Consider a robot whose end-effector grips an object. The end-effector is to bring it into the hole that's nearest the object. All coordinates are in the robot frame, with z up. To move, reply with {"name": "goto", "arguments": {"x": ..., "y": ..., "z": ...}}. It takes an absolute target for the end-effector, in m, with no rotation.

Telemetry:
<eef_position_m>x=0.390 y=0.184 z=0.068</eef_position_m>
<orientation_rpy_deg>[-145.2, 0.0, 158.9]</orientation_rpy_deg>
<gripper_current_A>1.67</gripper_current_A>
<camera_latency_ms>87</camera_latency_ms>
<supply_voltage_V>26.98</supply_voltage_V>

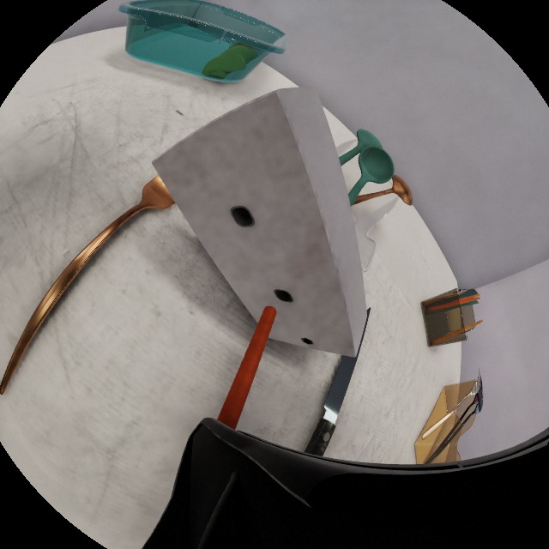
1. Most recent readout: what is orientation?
[-145.2, 0.0, 158.9]
